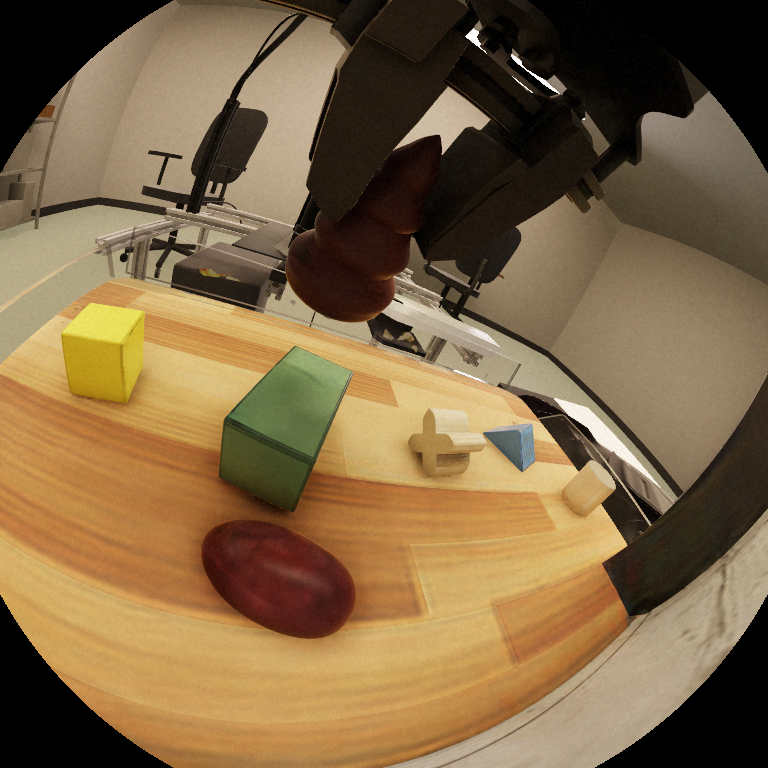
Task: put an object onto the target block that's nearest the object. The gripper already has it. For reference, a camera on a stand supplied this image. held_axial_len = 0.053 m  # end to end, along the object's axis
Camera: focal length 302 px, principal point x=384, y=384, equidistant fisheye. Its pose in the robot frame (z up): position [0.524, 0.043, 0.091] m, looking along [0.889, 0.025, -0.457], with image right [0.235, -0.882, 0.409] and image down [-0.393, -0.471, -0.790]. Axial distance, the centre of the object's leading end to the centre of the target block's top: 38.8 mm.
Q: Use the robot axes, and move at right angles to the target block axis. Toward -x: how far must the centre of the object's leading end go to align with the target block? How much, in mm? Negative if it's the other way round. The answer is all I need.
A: -1.1
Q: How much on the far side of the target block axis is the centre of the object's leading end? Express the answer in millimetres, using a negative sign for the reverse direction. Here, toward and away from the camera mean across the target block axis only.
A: -0.4
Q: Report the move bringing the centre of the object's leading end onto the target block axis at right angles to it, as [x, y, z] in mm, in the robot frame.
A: [1.1, -1.9, 0.0]
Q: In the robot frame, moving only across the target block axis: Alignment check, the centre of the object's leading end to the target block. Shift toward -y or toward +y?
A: -y
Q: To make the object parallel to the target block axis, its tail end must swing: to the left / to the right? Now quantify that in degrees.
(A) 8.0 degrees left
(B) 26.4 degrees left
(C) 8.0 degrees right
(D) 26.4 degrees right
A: A
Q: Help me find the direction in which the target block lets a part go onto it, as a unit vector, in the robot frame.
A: [0.00, 0.00, -1.00]
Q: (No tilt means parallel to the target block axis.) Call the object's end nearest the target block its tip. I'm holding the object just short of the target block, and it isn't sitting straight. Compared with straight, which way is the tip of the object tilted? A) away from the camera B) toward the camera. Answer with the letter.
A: A
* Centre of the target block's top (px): x=301, y=389
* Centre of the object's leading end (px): x=332, y=286
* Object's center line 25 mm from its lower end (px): x=374, y=221
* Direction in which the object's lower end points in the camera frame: [-0.52, 0.48, 0.71]
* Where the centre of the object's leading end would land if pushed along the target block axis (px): x=295, y=388
